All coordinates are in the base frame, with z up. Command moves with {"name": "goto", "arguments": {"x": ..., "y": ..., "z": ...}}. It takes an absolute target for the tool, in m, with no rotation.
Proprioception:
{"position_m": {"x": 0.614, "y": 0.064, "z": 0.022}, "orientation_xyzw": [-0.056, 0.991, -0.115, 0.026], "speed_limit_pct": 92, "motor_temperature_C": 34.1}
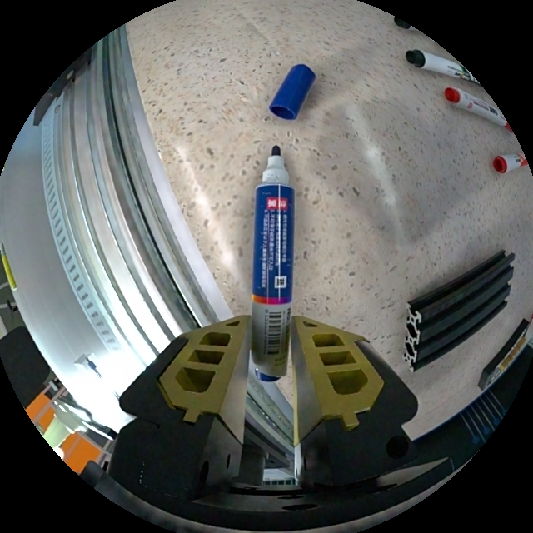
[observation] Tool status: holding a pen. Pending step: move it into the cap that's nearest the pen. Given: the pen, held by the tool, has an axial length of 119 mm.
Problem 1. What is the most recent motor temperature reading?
34.1 C

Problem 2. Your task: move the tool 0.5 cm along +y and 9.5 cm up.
{"name": "goto", "arguments": {"x": 0.614, "y": 0.069, "z": 0.117}}
